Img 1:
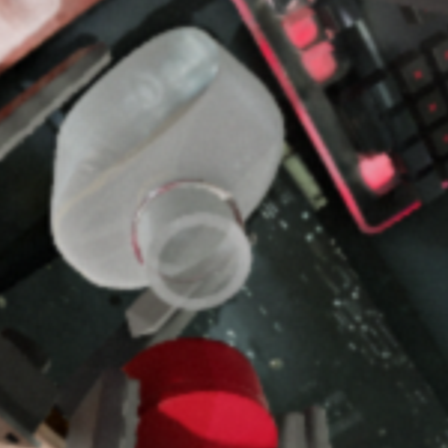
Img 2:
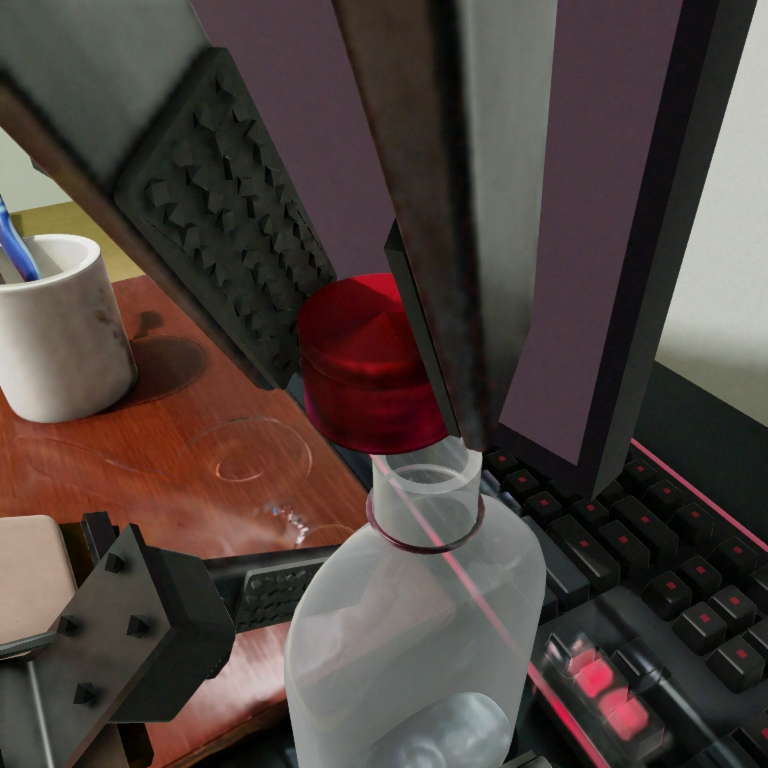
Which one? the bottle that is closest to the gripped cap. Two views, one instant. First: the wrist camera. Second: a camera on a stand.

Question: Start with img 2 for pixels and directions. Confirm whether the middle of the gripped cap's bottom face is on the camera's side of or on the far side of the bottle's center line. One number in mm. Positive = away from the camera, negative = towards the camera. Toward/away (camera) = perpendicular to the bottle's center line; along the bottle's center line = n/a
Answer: -16.4

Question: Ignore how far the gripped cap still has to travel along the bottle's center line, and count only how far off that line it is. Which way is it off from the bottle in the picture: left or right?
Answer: Left

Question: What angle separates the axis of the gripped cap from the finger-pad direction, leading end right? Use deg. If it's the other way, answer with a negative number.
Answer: 1
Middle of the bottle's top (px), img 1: [198, 262]
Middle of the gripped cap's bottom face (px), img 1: [186, 398]
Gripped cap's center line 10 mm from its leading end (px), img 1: [193, 429]
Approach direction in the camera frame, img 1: [-0.20, -0.27, 0.94]
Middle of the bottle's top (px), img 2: [427, 454]
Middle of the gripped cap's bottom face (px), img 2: [387, 397]
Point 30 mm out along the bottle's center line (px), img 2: [430, 343]
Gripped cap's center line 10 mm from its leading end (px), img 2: [386, 351]
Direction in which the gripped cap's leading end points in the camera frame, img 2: [0.02, 0.80, 0.60]
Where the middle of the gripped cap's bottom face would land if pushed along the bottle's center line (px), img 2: [389, 507]
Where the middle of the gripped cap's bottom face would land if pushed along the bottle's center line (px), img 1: [167, 326]
